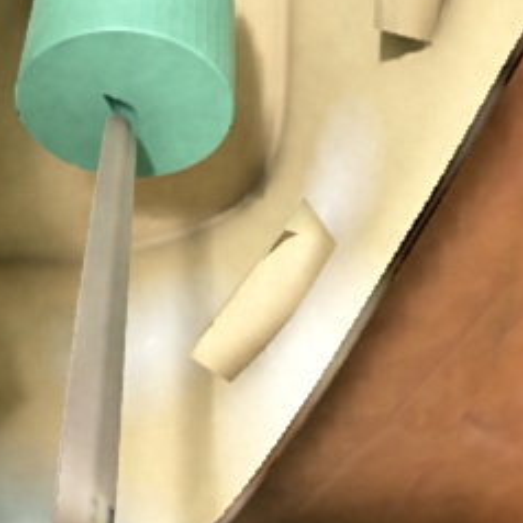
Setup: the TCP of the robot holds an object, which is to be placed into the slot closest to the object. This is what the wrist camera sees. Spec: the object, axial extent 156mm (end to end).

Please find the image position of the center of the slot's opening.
(123,110)
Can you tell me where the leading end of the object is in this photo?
(123,120)
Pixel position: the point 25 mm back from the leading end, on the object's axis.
(117,187)
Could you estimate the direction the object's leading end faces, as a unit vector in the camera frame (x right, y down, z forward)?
[0.06, -0.62, 0.78]
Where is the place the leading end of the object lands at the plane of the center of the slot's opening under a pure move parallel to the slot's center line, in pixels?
(123,116)
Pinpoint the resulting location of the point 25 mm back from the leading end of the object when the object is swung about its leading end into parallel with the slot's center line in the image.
(112,216)
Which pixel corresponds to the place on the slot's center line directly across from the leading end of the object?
(123,114)
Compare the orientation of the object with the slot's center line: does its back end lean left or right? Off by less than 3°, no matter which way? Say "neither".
neither
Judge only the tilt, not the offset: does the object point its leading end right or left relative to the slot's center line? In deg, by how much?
1° left
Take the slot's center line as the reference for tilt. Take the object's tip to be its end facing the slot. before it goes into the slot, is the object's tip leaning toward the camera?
no
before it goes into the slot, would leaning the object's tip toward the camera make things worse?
no
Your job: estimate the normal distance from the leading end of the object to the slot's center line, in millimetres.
1.9
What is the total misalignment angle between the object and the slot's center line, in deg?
18
